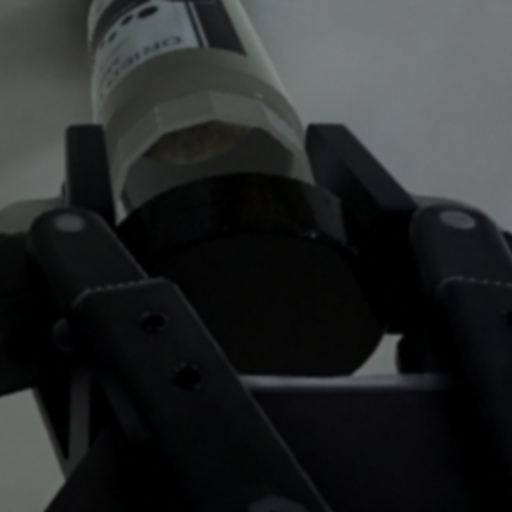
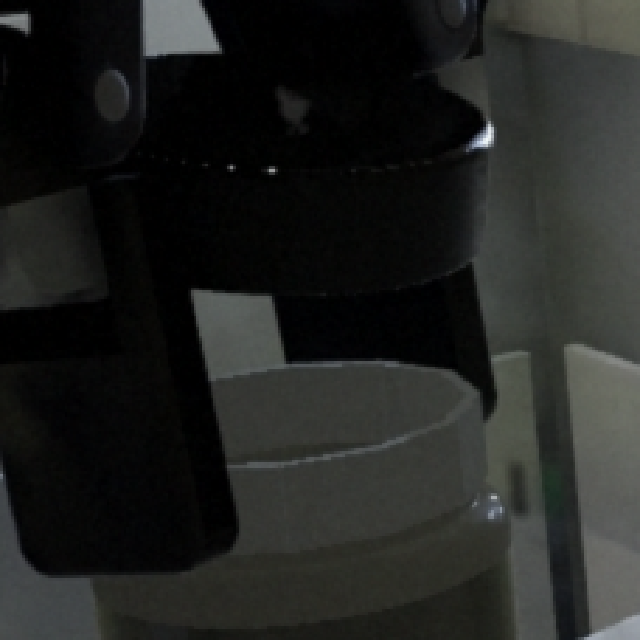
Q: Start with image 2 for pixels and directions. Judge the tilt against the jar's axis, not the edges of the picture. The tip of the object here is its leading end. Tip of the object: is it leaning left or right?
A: Left.
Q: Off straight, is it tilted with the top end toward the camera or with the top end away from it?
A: Top toward
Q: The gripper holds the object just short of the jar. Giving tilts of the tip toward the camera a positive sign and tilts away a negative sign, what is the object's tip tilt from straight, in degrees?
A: -5.6°
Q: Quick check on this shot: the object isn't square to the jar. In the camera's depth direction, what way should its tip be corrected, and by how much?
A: Toward the camera, 5.6°
